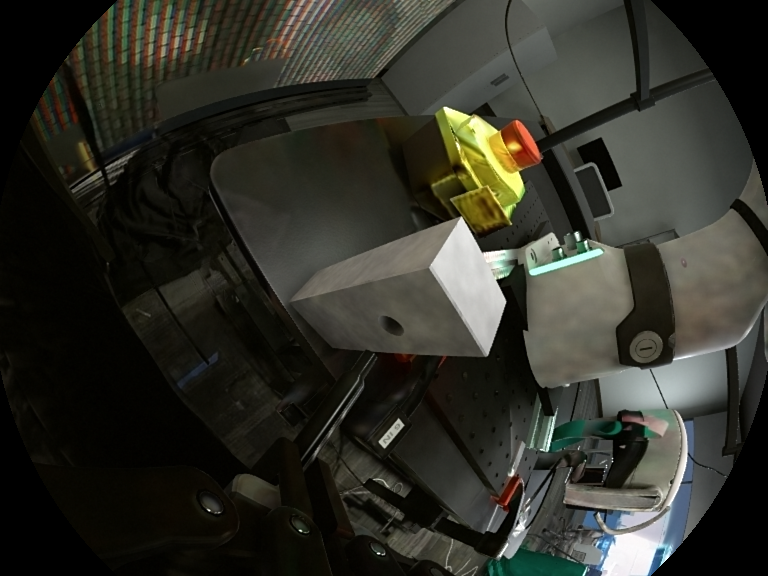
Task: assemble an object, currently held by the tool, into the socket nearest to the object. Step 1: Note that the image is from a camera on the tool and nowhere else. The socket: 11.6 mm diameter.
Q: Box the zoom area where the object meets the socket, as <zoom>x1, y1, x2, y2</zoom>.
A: <zoom>290, 320, 420, 450</zoom>
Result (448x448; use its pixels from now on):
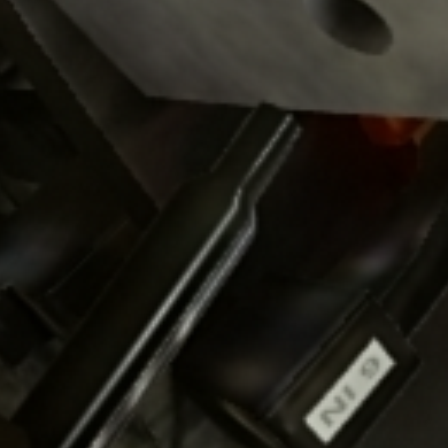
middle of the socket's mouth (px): [347, 20]
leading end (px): [279, 117]
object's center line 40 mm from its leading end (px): [76, 411]
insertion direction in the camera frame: [0.50, -0.66, 0.55]
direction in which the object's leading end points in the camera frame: [0.50, -0.67, 0.55]
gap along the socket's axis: 11 mm
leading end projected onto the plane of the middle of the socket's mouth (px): [327, 47]
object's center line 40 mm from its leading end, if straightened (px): [74, 410]

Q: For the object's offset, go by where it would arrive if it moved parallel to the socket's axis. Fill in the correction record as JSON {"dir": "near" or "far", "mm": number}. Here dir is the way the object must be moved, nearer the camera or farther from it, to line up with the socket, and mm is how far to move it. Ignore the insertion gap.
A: {"dir": "near", "mm": 9}

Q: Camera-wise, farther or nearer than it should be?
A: Farther

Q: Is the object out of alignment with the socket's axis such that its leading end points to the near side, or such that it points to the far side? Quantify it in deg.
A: 0 degrees
